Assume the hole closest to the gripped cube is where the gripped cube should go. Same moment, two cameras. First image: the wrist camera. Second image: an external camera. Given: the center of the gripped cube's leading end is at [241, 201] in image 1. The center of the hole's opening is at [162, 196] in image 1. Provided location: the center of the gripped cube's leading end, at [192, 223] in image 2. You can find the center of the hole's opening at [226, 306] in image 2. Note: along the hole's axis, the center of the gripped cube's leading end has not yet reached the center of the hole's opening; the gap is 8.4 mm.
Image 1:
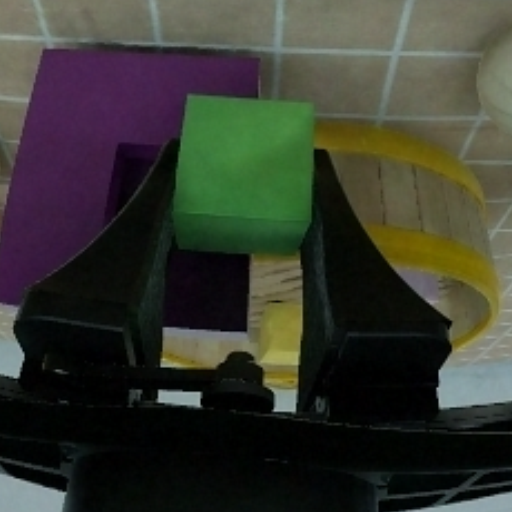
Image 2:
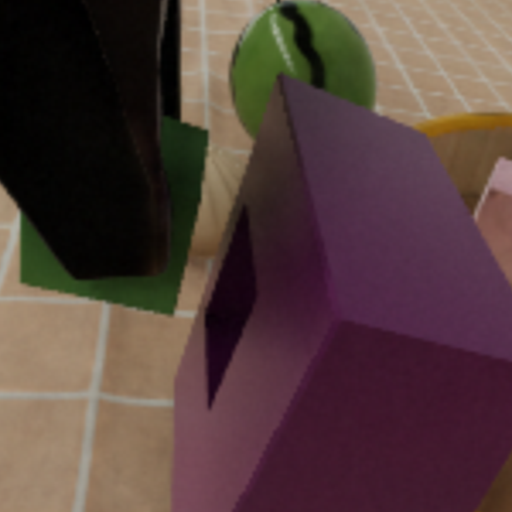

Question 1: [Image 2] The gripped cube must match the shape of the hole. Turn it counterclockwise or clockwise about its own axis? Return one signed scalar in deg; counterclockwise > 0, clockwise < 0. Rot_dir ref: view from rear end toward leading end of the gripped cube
0
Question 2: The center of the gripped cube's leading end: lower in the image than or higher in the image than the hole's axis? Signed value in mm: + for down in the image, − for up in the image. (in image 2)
-16
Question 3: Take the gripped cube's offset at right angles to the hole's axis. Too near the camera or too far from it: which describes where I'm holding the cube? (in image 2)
Too far from it.
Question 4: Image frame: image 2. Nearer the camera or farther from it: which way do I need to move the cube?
Nearer the camera.
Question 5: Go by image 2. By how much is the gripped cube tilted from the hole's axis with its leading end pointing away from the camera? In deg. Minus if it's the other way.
-5
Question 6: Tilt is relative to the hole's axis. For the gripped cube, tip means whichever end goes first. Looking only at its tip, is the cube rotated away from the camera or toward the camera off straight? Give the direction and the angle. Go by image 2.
Toward the camera, 5°
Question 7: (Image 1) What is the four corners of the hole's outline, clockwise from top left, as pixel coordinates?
[115, 142], [224, 148], [216, 253], [99, 243]
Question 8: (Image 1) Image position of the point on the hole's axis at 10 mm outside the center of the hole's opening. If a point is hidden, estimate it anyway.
[158, 186]
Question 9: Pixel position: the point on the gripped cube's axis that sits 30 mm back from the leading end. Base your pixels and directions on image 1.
[247, 161]
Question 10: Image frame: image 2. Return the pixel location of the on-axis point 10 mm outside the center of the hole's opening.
[182, 295]
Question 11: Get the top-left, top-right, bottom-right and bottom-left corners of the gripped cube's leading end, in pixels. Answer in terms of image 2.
[210, 127], [202, 197], [173, 320], [184, 242]
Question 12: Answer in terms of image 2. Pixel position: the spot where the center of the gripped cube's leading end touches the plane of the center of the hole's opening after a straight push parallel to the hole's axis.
[226, 233]
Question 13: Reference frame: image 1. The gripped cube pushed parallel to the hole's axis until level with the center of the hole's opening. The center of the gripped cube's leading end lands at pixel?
[242, 209]
